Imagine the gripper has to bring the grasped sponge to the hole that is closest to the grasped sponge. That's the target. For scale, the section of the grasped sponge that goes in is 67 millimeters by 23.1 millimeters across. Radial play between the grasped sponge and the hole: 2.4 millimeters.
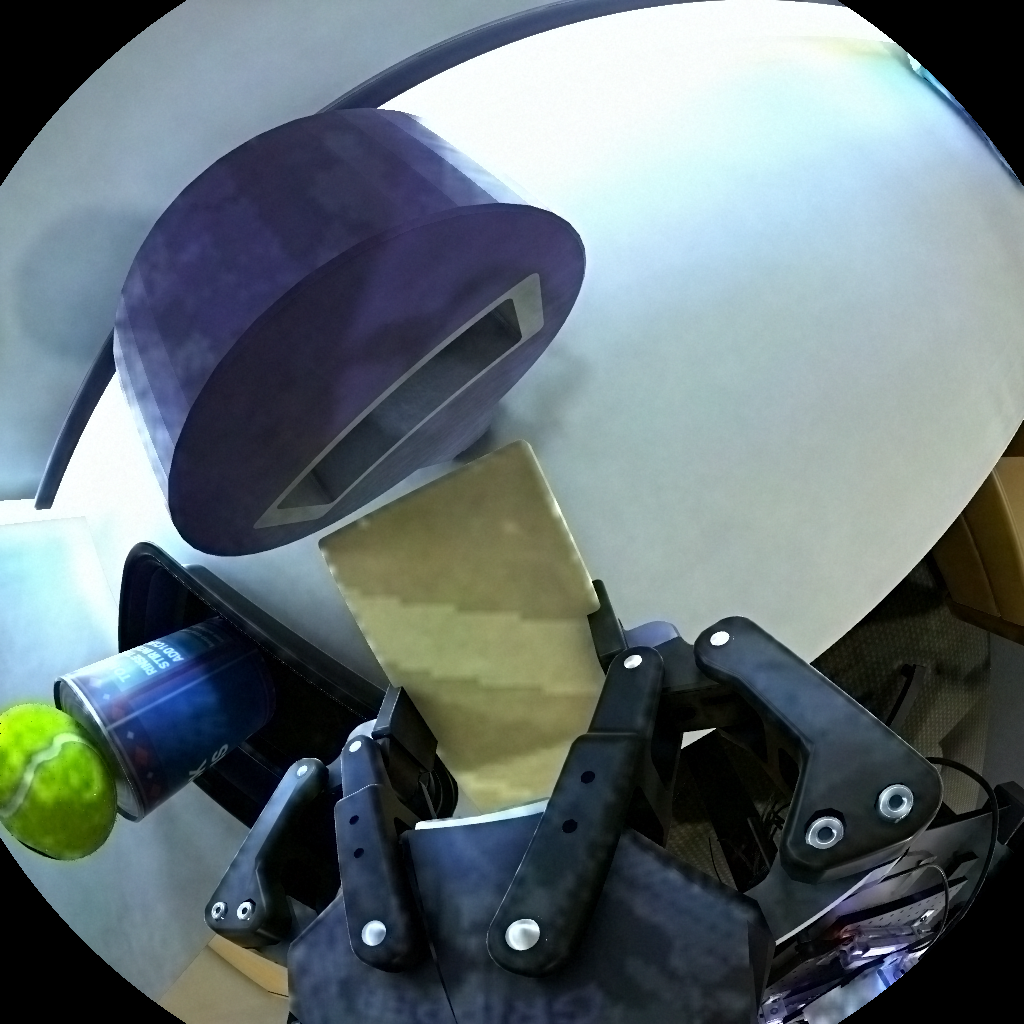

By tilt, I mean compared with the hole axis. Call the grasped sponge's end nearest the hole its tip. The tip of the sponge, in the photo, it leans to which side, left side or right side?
right

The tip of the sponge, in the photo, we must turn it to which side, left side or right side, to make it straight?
left

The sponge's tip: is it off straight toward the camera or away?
Toward, by 7°.

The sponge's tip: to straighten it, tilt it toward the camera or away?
Away, by 7°.

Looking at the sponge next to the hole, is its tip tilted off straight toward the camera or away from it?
Its tip is tilted off toward the camera.

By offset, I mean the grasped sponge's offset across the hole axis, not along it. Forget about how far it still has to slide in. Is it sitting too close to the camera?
No

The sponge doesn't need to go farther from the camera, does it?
No, it doesn't.

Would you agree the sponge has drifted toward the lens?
No

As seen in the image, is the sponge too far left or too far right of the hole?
Too far left
